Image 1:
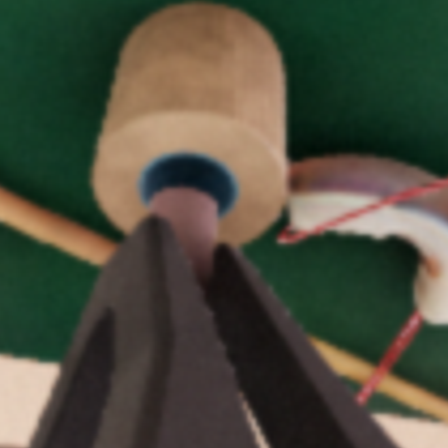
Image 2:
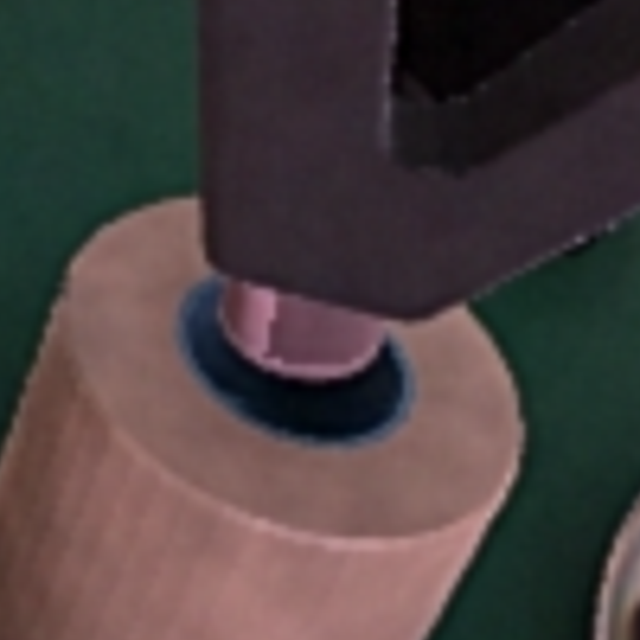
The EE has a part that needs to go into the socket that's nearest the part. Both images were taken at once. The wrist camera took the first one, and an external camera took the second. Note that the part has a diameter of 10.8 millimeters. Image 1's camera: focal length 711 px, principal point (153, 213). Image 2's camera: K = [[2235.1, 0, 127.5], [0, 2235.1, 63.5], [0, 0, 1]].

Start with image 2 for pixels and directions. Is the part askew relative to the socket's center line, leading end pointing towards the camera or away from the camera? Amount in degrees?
away, 7 deg
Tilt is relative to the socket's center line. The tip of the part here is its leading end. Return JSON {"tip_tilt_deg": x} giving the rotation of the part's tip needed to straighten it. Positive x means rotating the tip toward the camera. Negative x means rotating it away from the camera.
{"tip_tilt_deg": 7}
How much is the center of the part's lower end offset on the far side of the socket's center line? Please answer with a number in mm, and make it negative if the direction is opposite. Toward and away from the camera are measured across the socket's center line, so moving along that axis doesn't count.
0
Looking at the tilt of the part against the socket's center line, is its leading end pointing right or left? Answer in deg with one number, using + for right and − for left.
9
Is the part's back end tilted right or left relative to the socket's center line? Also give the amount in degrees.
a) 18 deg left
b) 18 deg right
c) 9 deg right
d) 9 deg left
d
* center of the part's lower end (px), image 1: (185, 204)
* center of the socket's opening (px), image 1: (188, 190)
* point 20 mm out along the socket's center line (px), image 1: (177, 286)
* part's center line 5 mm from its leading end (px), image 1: (181, 230)
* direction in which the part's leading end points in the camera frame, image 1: [0.15, -0.82, 0.55]
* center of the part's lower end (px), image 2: (300, 323)
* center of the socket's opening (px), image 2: (296, 354)
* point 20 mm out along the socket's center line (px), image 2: (402, 118)
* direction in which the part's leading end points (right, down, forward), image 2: [-0.10, 0.77, 0.63]
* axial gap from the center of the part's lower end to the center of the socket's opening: 3 mm
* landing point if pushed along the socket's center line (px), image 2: (287, 353)
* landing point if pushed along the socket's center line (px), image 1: (186, 192)
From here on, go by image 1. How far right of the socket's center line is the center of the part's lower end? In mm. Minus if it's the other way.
0
